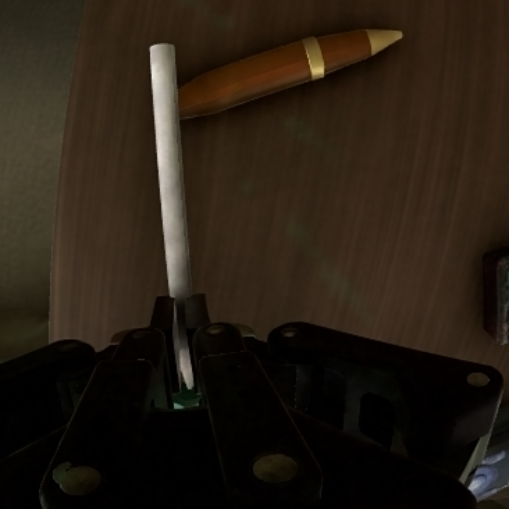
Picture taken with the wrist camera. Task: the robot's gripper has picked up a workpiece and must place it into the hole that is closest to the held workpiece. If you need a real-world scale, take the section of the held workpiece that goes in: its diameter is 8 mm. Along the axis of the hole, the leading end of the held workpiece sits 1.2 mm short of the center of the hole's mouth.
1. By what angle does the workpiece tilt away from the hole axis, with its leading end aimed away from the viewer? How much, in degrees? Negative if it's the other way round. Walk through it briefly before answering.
Leading end at [189, 387]
50 mm back along its center line: [178, 266]
If it were straight, that would be at [179, 267]
The difference has a component of 1.0 px away from the viewer
At about 0.74 px/mm, that's 1.0 / 0.74 = 1.4 mm
Its tail end leans asin(1.4 / 50) = 2° that way, so its leading end points toward the viewer
Answer: -2

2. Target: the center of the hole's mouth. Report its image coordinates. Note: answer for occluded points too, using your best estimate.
[189, 392]

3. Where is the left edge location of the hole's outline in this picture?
[175, 394]

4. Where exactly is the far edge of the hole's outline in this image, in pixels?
[188, 385]

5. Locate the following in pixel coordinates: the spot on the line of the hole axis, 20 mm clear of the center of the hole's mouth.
[185, 348]

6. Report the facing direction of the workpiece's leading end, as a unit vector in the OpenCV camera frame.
[0.07, 0.99, 0.13]

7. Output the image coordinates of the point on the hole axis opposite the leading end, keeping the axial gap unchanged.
[189, 390]

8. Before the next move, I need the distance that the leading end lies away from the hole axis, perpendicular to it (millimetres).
2.0 mm
